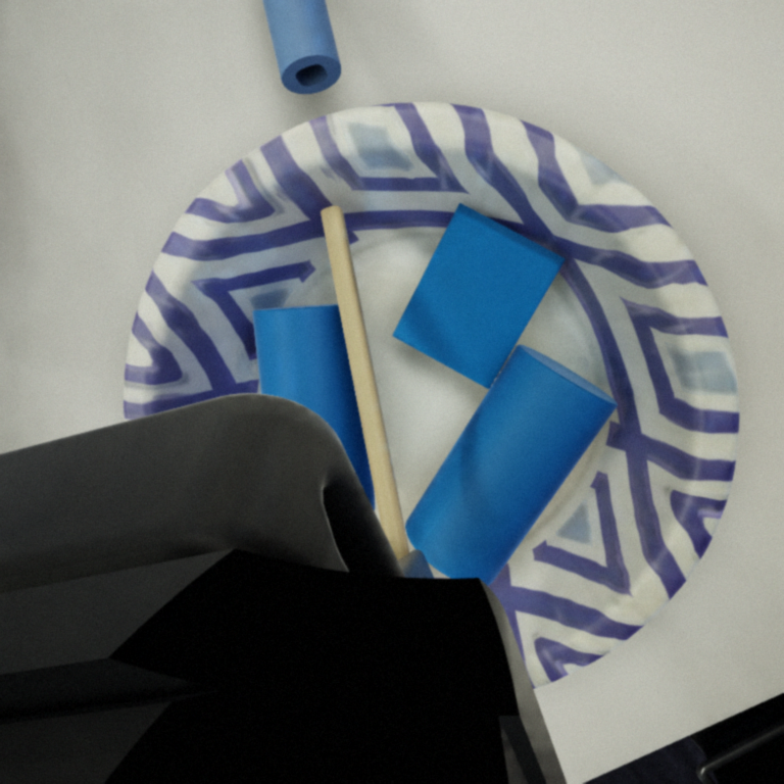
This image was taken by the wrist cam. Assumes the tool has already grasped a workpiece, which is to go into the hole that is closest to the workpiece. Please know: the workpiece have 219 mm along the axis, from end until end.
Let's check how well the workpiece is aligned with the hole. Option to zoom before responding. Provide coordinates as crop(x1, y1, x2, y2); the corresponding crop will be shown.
crop(200, 30, 490, 320)
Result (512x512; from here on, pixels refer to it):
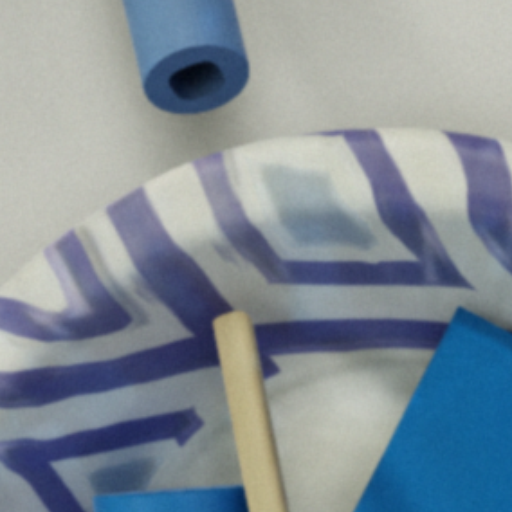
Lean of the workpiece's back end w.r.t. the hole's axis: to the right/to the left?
left
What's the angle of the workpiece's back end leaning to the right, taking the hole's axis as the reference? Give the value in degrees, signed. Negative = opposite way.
-2
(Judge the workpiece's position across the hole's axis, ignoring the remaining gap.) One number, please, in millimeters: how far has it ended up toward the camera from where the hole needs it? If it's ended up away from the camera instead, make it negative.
-7 mm
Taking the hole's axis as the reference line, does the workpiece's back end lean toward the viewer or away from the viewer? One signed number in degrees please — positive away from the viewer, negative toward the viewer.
-6
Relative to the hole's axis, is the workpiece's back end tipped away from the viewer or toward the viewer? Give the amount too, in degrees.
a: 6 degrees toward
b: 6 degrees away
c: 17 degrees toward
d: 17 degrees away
a
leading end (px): [232, 320]
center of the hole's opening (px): [197, 81]
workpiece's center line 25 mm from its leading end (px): [264, 485]
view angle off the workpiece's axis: 62 degrees
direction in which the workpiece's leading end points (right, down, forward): [-0.19, -0.97, 0.17]
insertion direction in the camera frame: [-0.23, -0.97, 0.06]
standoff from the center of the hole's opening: 31 mm
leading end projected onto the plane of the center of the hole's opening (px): [183, 114]
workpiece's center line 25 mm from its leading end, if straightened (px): [272, 489]
